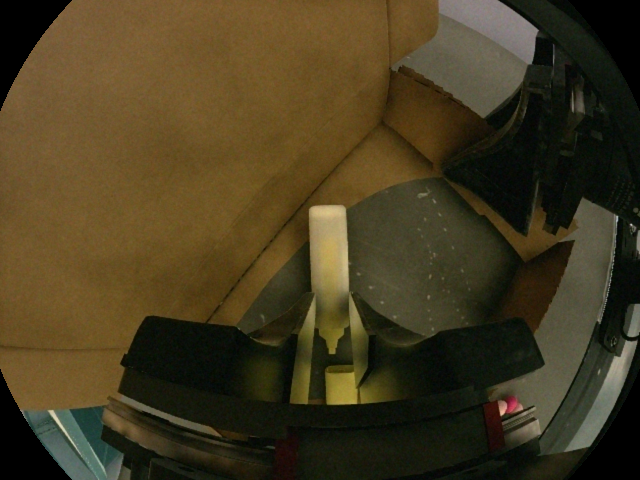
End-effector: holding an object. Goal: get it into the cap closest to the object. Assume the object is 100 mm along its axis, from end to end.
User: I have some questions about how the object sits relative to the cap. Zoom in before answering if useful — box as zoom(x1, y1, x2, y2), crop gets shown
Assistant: zoom(280, 290, 380, 390)
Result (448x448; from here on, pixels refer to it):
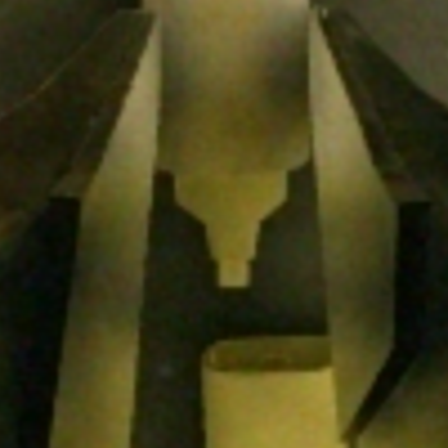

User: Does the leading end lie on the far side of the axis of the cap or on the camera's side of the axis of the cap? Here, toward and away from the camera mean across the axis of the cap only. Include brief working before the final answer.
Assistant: Leading end at (233, 284), cap at (275, 354)
Gap along the axis ≈ 15.3 mm
Pushed straight in, it lands at (236, 371)
Its miss has a component of 15.6 px towards the camera
Scale that way ≈ 2.4 px/mm
Offset = 15.6 / 2.4 = 6.5 mm
Answer: camera's side

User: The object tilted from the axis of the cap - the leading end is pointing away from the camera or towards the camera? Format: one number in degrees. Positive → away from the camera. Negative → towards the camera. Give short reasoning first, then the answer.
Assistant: If it were straight, the object would be seen about 70° from end-on
It's seen about 59° from end-on
Its back end leans 70 - 59 = 11° towards the camera, so its leading end points away from the camera
Answer: 11

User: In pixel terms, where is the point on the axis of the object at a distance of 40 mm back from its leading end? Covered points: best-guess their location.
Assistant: (226, 45)

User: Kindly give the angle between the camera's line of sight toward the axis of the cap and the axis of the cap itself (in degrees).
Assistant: 67°

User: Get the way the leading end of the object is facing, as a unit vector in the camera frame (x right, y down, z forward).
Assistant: [0.04, 1.00, 0.06]
